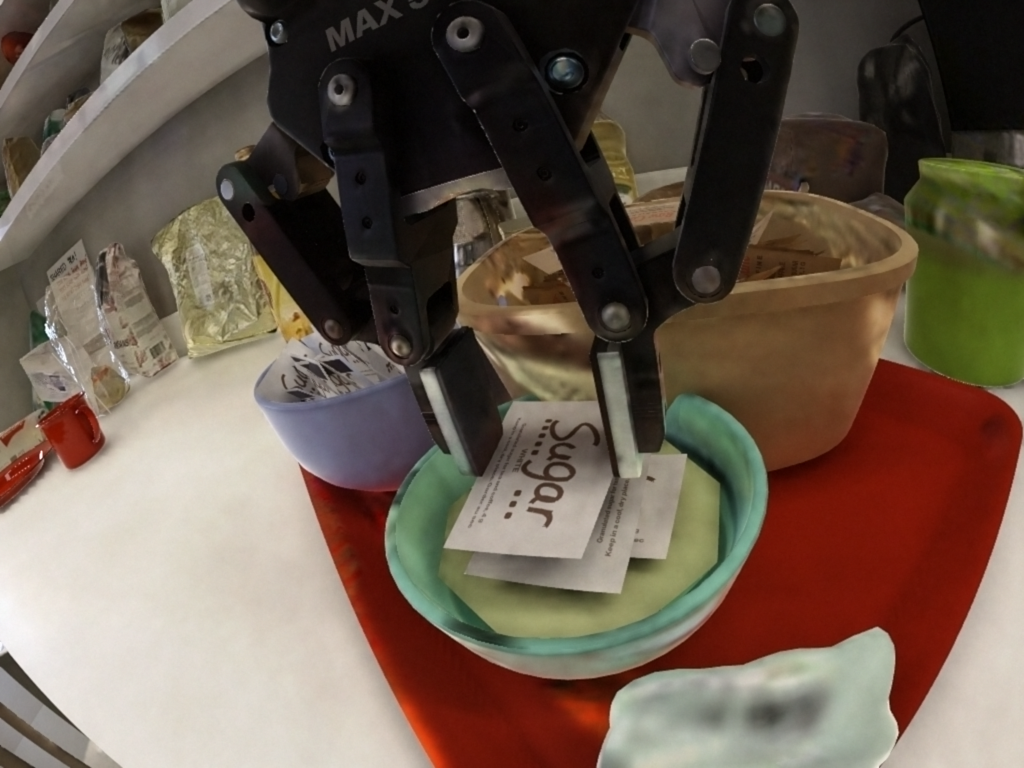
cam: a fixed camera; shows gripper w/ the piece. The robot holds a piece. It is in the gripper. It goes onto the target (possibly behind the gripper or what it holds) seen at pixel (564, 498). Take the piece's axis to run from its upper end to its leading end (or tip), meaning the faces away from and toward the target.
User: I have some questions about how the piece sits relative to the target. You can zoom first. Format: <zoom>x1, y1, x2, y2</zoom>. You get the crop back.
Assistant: <zoom>410, 360, 700, 650</zoom>
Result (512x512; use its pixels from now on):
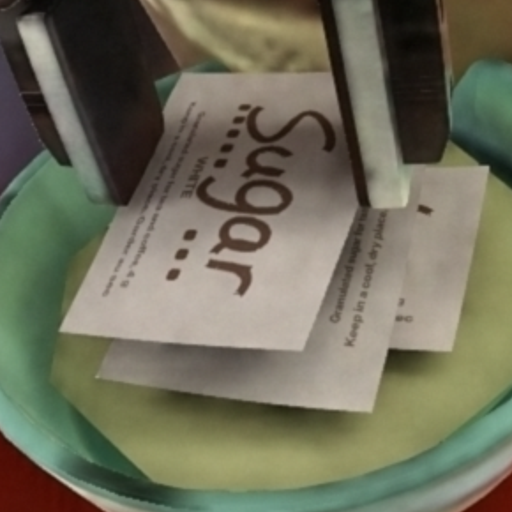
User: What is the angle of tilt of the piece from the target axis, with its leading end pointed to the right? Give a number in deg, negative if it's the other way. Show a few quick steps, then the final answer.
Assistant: Leading end at (244, 186)
10 mm back along its center line: (230, 133)
If it were straight, that would be at (230, 133)
The difference has a component of 0.4 px to the right
At about 6.86 px/mm, that's 0.4 / 6.86 = 0.1 mm
Its upper end leans asin(0.1 / 10) = 1° that way, so its leading end points to the left
Final answer: -1
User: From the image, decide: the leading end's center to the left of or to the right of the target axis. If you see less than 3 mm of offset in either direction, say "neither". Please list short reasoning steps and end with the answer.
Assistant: Leading end at (244, 186), target at (272, 243)
Gap along the axis ≈ 11.4 mm
Pushed straight on, it lands at (258, 240)
Its miss has a component of 12.7 px to the left
Scale that way ≈ 6.28 px/mm
Offset = 12.7 / 6.28 = 2.0 mm
Final answer: neither
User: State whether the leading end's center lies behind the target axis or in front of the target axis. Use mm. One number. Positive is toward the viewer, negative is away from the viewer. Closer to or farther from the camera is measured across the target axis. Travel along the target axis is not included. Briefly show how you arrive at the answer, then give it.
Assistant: Leading end at (244, 186), target at (272, 243)
Gap along the axis ≈ 11.4 mm
Pushed straight on, it lands at (258, 240)
Its miss has a component of 6.3 px away from the viewer
Scale that way ≈ 4.08 px/mm
Offset = 6.3 / 4.08 = 1.5 mm
Final answer: -1.5
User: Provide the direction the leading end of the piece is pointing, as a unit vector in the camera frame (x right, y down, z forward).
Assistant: [0.24, 0.87, 0.43]
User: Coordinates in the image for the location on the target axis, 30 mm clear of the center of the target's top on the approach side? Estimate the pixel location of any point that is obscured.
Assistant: (232, 85)
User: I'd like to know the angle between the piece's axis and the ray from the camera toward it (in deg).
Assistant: 53
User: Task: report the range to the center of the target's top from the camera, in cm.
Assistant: 13.3 cm
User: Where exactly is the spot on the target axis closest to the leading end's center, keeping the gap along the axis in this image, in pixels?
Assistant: (259, 189)
